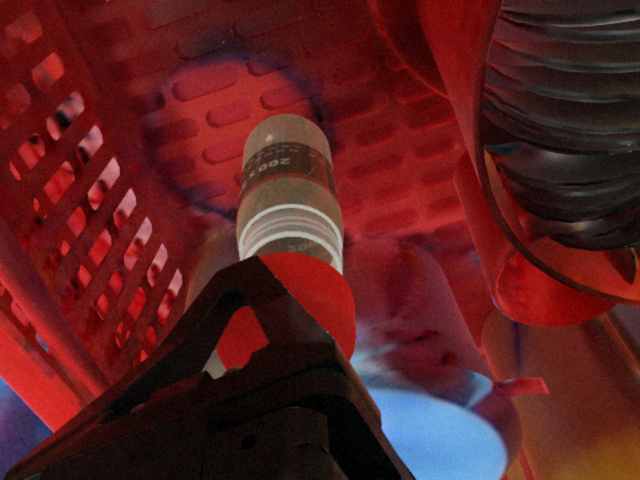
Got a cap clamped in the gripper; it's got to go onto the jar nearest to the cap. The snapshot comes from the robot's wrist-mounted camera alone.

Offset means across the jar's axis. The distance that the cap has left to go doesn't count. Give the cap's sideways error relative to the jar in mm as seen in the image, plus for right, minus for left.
-2 mm

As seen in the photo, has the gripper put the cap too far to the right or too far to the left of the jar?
It has put it too far to the left.

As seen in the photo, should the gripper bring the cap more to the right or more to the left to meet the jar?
It should bring it more to the right.
